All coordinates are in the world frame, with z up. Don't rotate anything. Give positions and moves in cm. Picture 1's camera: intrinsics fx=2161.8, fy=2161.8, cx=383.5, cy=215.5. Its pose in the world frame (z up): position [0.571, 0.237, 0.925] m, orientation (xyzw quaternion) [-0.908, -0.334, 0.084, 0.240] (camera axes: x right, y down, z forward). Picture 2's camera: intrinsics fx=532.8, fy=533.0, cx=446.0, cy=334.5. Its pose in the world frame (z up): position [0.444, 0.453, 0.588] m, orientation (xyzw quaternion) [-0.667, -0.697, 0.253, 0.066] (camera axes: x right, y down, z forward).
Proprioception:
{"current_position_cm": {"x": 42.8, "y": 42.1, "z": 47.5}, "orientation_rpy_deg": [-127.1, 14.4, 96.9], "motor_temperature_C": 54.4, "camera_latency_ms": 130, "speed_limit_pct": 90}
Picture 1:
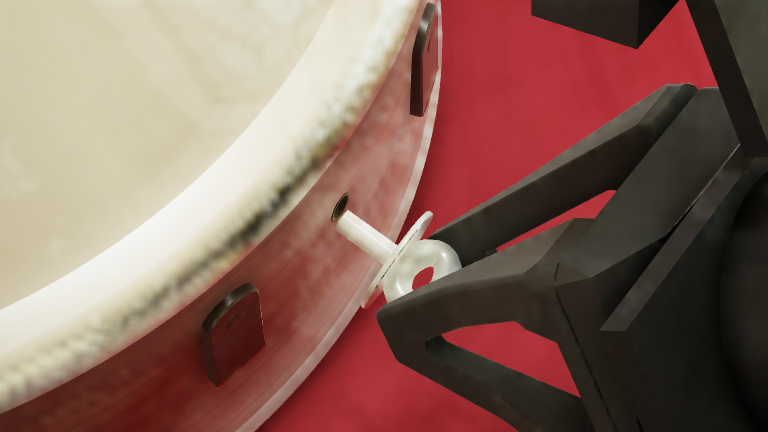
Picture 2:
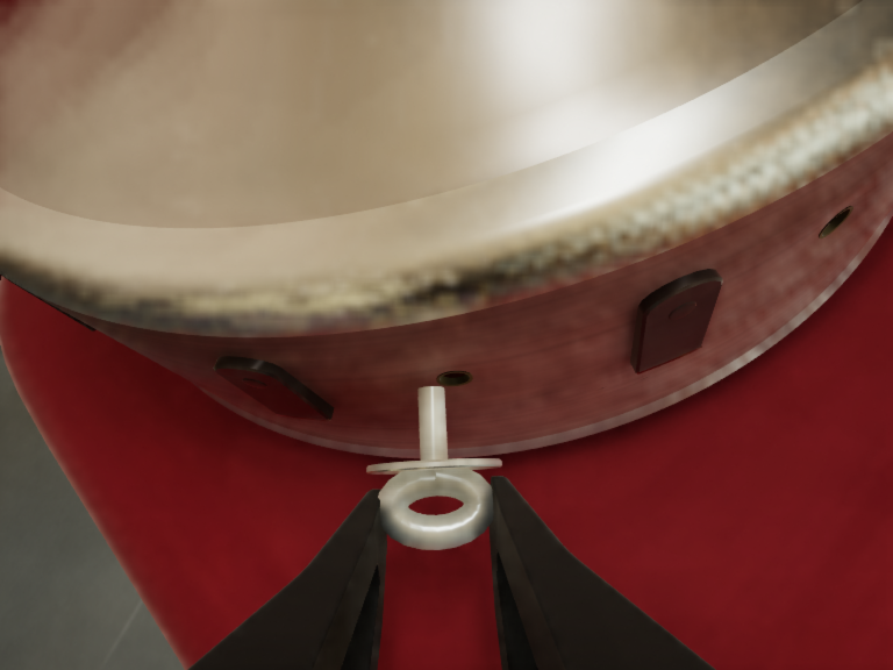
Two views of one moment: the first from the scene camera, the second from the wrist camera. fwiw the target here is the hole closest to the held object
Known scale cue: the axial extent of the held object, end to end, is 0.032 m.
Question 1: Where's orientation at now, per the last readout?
[-127.1, 14.4, 96.9]
